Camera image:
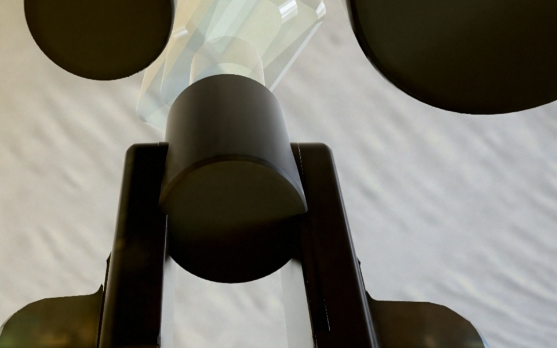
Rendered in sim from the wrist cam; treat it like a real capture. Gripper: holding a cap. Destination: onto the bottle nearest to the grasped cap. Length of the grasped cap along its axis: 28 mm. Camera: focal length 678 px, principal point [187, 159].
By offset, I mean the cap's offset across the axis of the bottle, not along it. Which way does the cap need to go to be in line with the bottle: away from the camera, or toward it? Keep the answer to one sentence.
It needs to go toward the camera.
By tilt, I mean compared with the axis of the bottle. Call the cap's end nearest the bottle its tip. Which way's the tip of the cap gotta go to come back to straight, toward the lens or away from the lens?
Toward
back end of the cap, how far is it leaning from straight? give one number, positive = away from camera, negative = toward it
-2°
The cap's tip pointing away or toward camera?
away
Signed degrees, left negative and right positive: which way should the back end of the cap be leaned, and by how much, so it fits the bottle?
-2°
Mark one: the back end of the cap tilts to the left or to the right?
right
